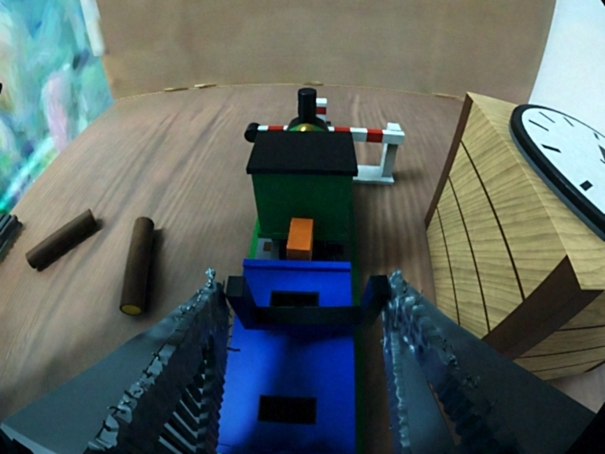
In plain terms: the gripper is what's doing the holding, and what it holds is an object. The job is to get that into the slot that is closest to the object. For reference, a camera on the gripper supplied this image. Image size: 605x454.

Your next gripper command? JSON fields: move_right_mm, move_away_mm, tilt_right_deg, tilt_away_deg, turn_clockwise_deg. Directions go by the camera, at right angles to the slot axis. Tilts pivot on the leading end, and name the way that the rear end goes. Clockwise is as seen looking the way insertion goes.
{"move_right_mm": -6.1, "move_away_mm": 15.1, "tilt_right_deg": 1, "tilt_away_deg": 4, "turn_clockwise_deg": 2}
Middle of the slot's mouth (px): (294, 301)
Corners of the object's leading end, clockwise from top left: (287, 321), (329, 321), (329, 336), (286, 336)
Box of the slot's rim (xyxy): [270, 292, 317, 311]
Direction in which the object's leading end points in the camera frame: [0.02, 0.62, 0.79]
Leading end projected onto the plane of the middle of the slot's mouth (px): (308, 330)
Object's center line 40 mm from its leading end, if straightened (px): (309, 283)
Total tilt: 4 degrees
